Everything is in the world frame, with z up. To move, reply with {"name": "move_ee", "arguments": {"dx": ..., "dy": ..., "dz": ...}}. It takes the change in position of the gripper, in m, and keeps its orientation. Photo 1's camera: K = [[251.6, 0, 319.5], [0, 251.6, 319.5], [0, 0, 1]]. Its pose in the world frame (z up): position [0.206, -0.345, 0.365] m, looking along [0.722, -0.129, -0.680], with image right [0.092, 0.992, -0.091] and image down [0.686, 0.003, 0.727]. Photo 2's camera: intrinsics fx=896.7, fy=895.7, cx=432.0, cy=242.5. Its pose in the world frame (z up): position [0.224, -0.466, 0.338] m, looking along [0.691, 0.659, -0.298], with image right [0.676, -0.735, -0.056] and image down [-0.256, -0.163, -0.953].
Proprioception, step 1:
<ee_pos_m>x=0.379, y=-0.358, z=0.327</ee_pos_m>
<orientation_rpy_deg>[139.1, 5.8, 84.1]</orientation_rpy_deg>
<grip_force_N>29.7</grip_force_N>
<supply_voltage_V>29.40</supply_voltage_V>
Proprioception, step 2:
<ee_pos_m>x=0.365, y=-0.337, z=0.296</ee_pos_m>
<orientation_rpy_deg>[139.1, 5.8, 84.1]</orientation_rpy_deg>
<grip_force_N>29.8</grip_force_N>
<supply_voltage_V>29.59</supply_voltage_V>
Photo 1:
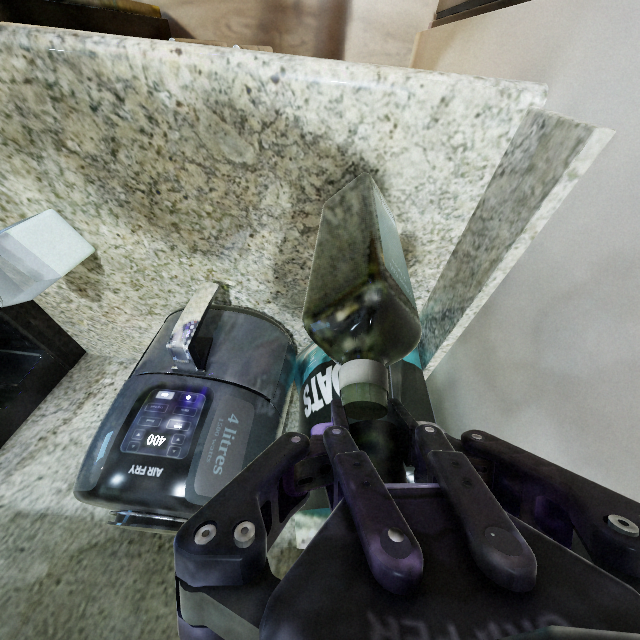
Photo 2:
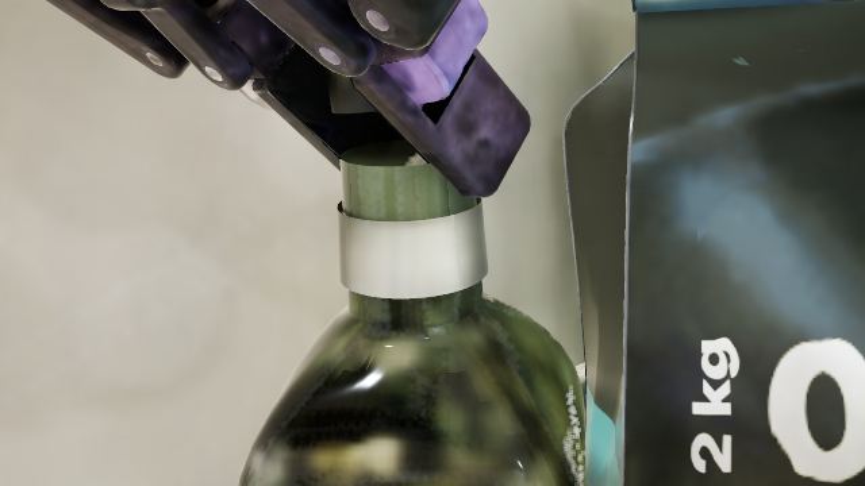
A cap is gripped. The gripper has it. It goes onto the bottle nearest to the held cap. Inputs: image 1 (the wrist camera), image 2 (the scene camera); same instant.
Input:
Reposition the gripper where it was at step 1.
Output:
{"name": "move_ee", "arguments": {"dx": 0.014, "dy": -0.021, "dz": 0.031}}
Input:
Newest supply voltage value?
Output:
29.59 V
